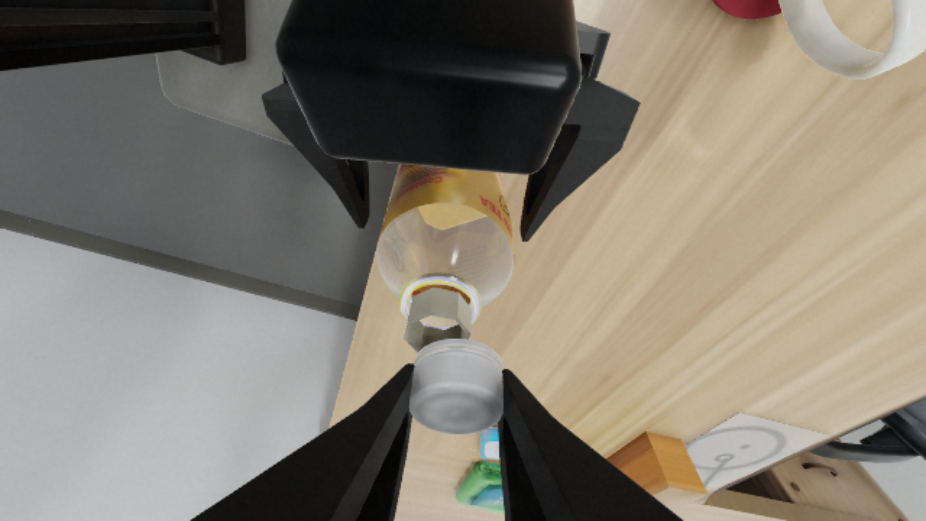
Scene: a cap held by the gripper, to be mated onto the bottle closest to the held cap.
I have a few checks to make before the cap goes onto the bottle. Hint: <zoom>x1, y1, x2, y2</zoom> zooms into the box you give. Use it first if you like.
<zoom>390, 270, 590, 470</zoom>
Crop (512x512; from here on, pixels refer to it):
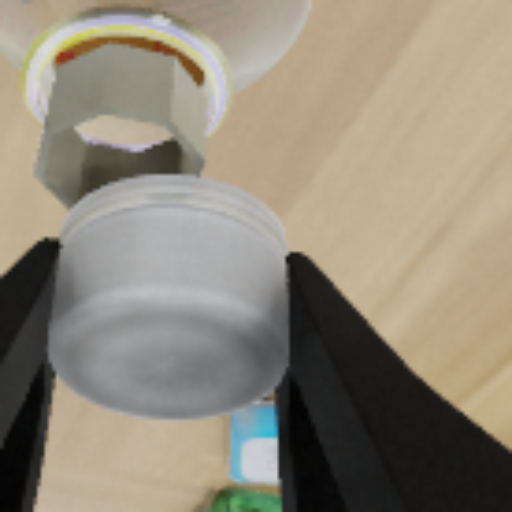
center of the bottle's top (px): (118, 168)
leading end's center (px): (173, 248)
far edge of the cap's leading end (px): (166, 311)
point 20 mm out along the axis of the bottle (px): (104, 300)
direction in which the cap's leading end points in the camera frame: [0.03, -0.60, 0.80]
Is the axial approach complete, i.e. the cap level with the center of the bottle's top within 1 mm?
no
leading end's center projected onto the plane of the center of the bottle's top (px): (175, 192)
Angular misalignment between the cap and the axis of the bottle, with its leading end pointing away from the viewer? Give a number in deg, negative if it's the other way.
-1
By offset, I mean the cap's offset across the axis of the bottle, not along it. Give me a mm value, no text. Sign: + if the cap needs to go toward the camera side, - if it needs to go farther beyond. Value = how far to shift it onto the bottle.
4
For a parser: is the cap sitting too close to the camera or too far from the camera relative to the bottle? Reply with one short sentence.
It is too far from the camera.
